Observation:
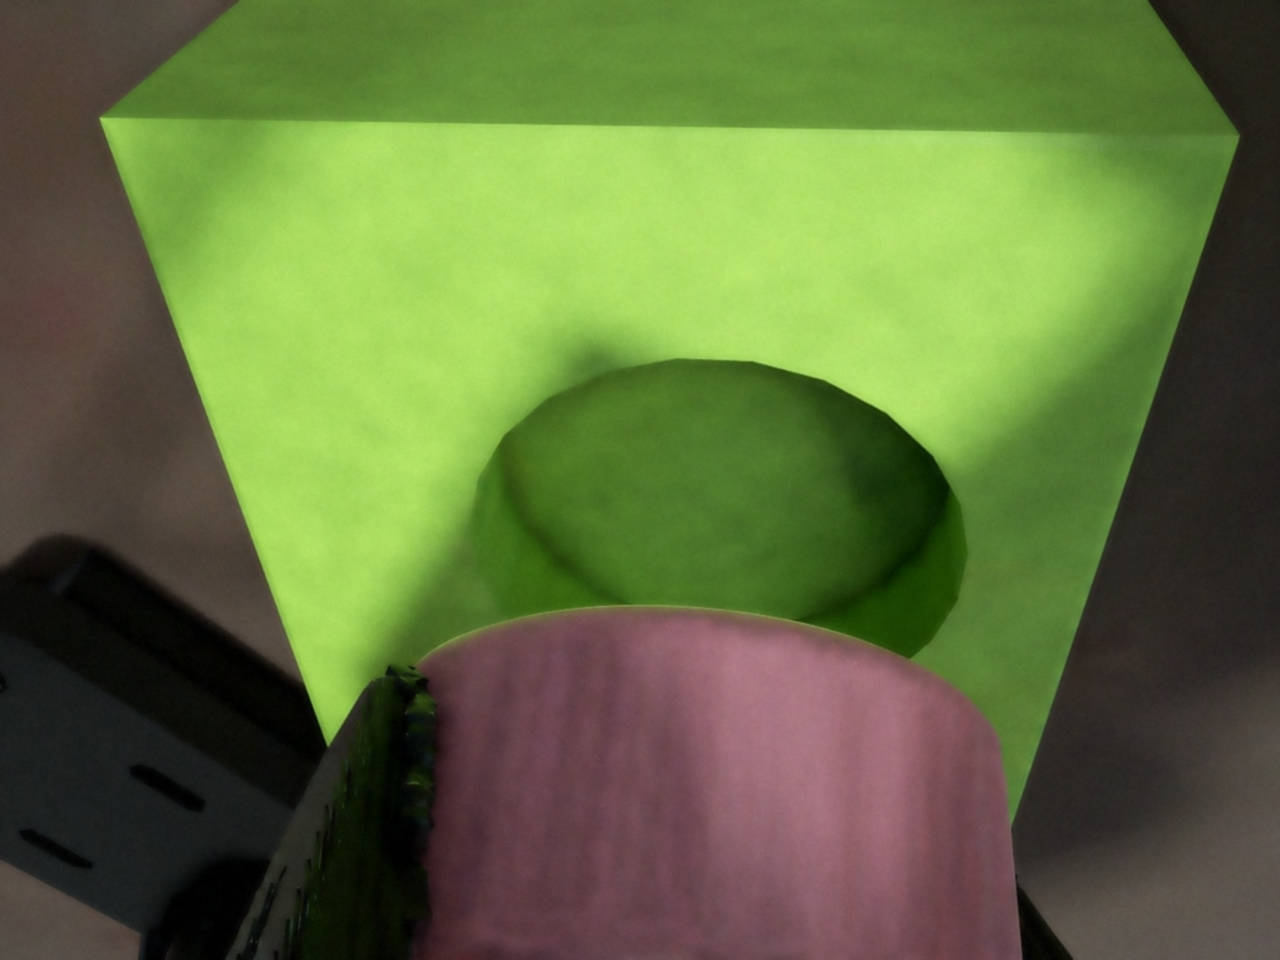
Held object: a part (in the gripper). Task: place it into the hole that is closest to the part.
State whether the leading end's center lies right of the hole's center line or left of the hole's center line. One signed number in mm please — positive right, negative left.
-0.5

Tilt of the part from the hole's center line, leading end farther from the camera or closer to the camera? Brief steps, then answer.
Leading end at (690, 728)
10 mm back along its center line: (682, 840)
If it were straight, that would be at (680, 826)
The difference has a component of 17.3 px farther from the camera
At about 6.44 px/mm, that's 17.3 / 6.44 = 2.7 mm
Its tail end leans asin(2.7 / 10) = 16° that way, so its leading end points closer to the camera
=> closer

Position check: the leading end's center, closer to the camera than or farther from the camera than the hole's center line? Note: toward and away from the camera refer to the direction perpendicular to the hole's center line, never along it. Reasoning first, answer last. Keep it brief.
Leading end at (690, 728), hole at (712, 562)
Gap along the axis ≈ 26.8 mm
Pushed straight in, it lands at (711, 527)
Its miss has a component of 34.7 px closer to the camera
Scale that way ≈ 6.51 px/mm
Offset = 34.7 / 6.51 = 5.3 mm
=> closer
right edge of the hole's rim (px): (962, 588)
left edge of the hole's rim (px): (470, 536)
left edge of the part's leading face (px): (406, 703)
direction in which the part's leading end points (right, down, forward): [0.09, -0.83, 0.55]
